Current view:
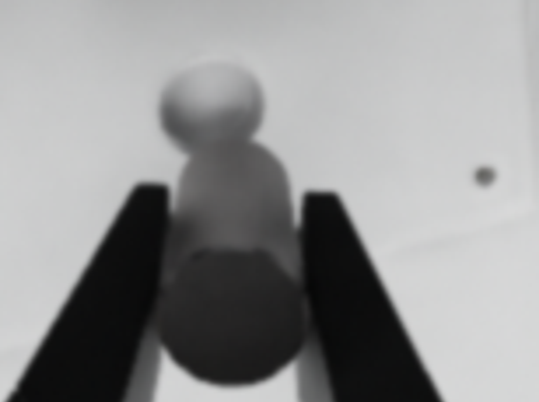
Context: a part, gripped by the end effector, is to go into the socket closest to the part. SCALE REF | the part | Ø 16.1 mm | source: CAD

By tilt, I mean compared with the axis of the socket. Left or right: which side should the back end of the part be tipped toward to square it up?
Right
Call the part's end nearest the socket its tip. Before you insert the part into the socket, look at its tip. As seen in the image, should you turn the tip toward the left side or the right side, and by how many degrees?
The left side, 14.1 degrees
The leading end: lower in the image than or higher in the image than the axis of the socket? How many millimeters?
4 mm lower
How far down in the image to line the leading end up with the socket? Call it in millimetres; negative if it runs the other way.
-4
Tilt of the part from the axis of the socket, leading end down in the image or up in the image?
Down
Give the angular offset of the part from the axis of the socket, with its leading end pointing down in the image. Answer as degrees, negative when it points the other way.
5.3
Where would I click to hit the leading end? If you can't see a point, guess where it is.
(233, 192)
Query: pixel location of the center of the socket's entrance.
(212, 108)
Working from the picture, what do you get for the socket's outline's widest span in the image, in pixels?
108
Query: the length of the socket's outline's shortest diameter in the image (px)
100
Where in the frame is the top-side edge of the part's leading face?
(233, 136)
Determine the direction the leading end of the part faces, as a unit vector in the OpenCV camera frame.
[0.01, -0.27, 0.96]
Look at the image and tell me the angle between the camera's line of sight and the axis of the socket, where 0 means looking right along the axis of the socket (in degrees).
21.4
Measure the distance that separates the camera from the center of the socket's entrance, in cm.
20.4 cm
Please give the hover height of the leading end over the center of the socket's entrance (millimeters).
26
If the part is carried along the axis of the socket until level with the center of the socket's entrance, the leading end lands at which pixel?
(194, 135)
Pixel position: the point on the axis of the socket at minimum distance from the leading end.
(254, 161)
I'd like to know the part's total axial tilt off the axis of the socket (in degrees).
15.1
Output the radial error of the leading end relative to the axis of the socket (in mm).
5
